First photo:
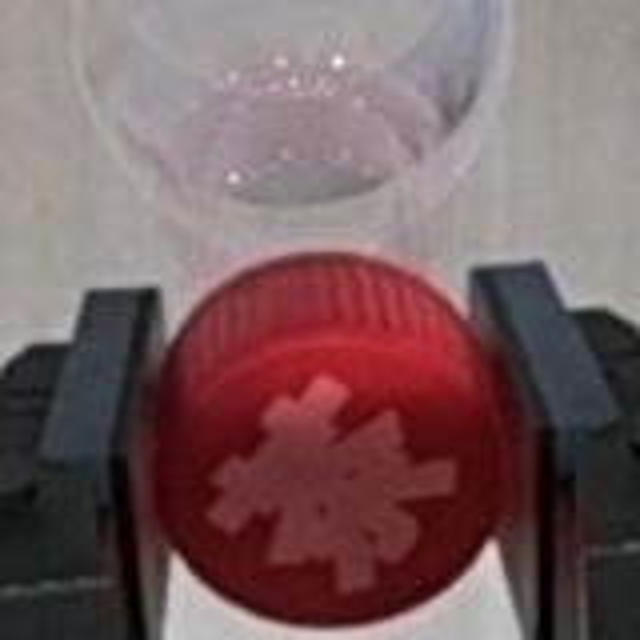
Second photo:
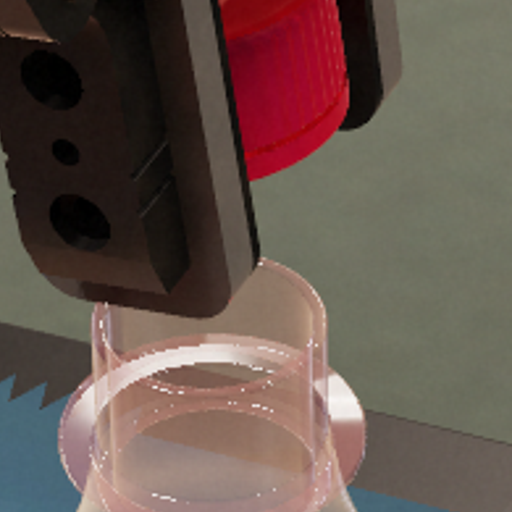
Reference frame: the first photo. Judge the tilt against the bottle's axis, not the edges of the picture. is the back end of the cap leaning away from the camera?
no
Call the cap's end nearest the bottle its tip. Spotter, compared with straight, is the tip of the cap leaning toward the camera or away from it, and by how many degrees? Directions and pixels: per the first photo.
Away from the camera, 7°
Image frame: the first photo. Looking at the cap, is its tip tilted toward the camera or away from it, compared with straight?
away
